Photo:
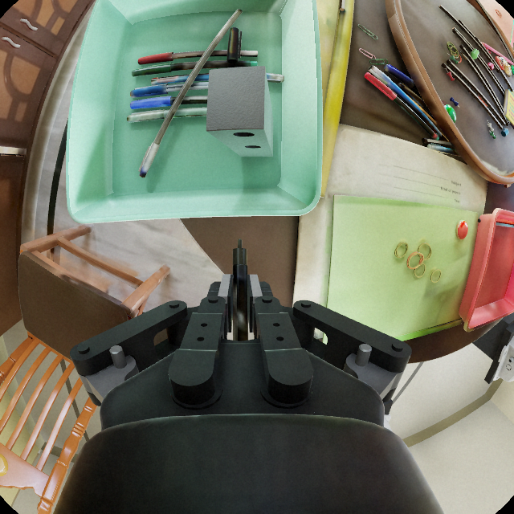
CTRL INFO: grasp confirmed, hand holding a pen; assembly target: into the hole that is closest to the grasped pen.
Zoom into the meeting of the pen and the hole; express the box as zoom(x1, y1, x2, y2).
zoom(130, 80, 390, 340)
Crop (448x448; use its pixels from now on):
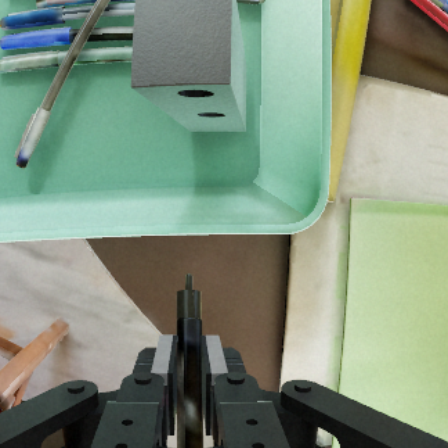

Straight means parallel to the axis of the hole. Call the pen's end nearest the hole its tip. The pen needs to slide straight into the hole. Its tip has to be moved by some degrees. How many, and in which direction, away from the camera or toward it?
25 degrees, toward the camera.

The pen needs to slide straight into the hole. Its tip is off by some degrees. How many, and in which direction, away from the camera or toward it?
25 degrees, away from the camera.

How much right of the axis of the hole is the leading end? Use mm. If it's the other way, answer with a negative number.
-1.7

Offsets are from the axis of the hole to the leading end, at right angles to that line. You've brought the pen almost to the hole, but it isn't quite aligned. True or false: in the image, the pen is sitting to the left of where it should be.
True

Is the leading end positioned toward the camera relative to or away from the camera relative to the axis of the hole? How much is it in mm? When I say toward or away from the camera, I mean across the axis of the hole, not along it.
Hard to tell from this view: probably between 3.0 mm away and 13.0 mm away. A closer look or another angle would help.
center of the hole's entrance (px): [196, 93]
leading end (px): [188, 273]
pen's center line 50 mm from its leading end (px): [189, 404]
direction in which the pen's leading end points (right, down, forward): [-0.01, -0.99, 0.15]
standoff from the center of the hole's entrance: 68.3 mm
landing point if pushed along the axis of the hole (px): [191, 96]
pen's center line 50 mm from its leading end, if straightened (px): [189, 389]
